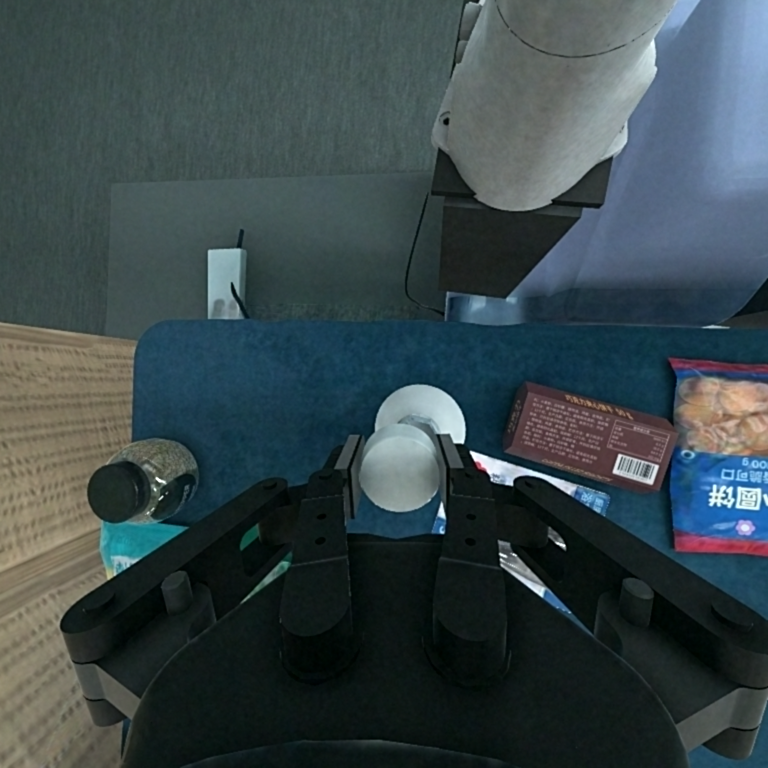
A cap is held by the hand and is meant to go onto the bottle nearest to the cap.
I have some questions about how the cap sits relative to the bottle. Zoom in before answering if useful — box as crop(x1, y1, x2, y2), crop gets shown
crop(330, 390, 460, 520)
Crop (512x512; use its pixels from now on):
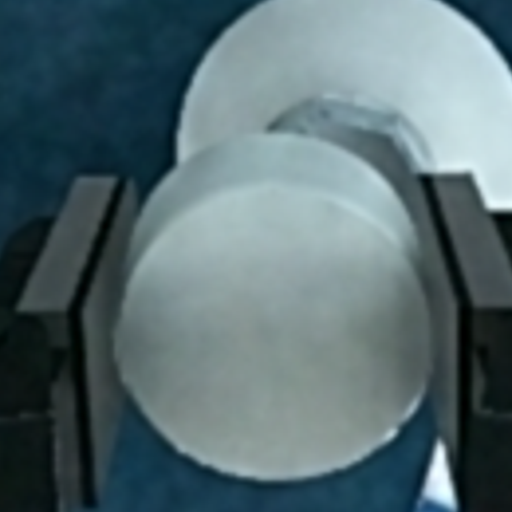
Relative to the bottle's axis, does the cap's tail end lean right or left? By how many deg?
right, 6 degrees
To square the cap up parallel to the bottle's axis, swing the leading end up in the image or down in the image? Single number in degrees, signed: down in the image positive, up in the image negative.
10
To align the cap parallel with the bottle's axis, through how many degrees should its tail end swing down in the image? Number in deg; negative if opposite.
-10
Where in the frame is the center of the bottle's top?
(336, 207)
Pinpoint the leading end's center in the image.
(273, 272)
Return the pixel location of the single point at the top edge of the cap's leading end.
(274, 132)
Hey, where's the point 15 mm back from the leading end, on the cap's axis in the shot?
(274, 329)
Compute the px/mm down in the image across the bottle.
6.5
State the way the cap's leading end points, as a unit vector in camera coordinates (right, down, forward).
[0.05, -0.19, 0.98]
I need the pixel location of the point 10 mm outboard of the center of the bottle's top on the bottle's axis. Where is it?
(333, 221)
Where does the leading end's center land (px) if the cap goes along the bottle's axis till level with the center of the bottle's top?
(300, 207)
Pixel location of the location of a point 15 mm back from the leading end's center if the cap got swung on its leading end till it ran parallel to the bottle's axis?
(259, 307)
